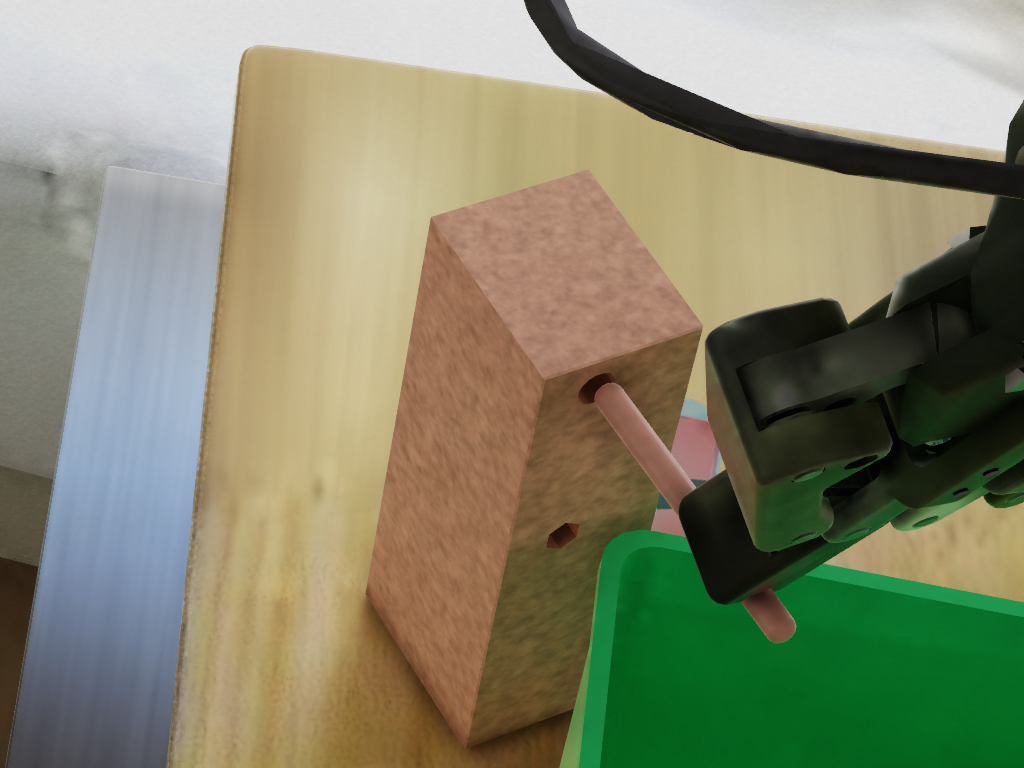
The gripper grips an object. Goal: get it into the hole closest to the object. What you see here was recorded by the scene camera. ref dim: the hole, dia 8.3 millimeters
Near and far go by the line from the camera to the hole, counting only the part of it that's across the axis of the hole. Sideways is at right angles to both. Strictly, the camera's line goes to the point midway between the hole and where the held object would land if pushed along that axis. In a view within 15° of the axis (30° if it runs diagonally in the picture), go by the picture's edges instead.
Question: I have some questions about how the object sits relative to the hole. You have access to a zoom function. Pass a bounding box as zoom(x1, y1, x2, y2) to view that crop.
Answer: zoom(540, 320, 750, 530)
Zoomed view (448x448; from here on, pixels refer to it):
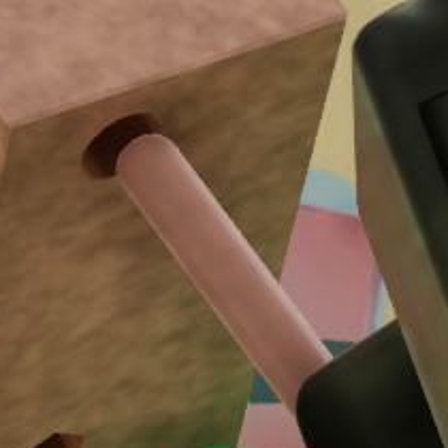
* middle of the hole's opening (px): (121, 145)
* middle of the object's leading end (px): (136, 148)
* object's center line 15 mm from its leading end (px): (222, 264)
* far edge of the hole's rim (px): (135, 165)
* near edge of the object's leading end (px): (126, 134)
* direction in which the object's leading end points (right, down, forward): [-0.50, -0.69, 0.52]
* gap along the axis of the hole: 2.6 mm
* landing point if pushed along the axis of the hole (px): (122, 128)
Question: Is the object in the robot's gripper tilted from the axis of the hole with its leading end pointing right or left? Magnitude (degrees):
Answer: 1° left
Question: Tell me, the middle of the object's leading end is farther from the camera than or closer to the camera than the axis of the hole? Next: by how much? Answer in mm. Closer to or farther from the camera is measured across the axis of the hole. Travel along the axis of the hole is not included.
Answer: 2.4 mm closer
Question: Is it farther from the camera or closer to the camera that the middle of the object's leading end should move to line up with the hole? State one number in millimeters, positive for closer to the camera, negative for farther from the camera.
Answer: -2.4
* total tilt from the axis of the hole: 1°
